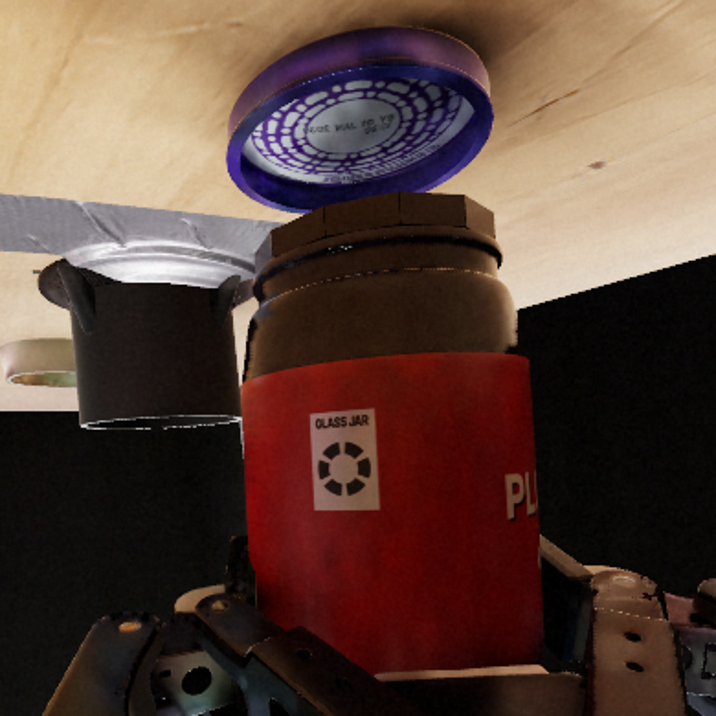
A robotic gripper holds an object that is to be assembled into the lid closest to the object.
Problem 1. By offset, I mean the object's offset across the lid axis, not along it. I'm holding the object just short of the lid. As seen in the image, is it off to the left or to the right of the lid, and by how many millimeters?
To the right, 2.7 mm
